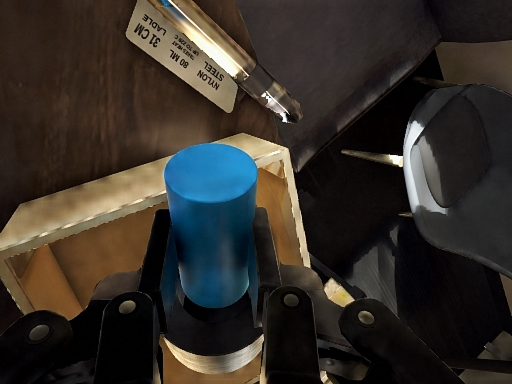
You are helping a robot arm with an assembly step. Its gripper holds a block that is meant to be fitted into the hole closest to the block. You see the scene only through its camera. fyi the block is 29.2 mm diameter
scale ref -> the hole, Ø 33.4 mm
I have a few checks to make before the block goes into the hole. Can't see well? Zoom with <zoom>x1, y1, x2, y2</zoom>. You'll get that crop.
<zoom>100, 114, 370, 384</zoom>
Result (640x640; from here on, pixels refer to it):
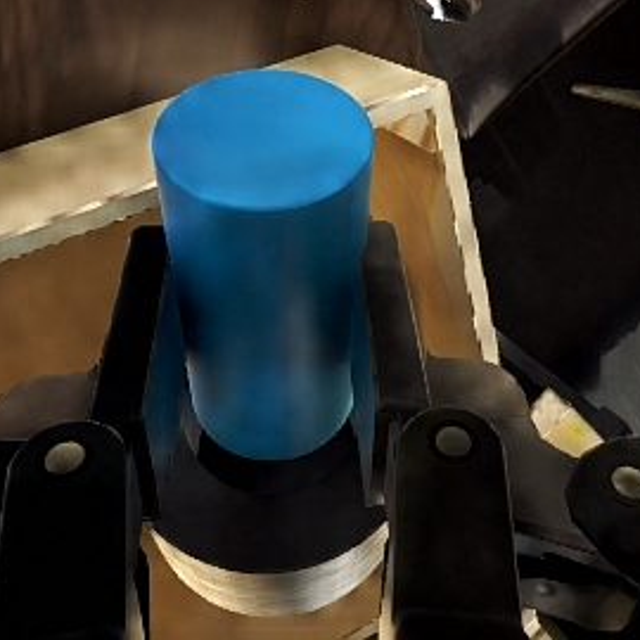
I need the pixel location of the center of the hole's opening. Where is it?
(273, 402)
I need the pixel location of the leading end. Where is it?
(274, 388)
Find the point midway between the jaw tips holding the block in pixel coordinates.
(270, 266)
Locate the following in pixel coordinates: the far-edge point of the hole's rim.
(267, 322)
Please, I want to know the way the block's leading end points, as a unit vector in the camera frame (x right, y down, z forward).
[-0.06, 0.74, 0.67]
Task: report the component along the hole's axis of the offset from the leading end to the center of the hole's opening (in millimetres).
6 mm
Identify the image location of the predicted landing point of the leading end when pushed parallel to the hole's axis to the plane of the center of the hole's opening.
(275, 401)
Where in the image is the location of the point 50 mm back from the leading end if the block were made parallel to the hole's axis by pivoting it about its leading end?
(263, 238)
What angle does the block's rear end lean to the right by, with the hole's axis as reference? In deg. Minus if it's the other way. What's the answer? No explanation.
1
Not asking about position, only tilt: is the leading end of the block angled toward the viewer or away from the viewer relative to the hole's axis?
toward
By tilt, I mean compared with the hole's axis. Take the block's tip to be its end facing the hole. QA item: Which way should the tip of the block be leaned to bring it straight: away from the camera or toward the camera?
The tip should be leaned 11° away from the camera.
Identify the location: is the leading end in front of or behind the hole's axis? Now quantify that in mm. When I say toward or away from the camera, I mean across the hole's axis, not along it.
0 mm
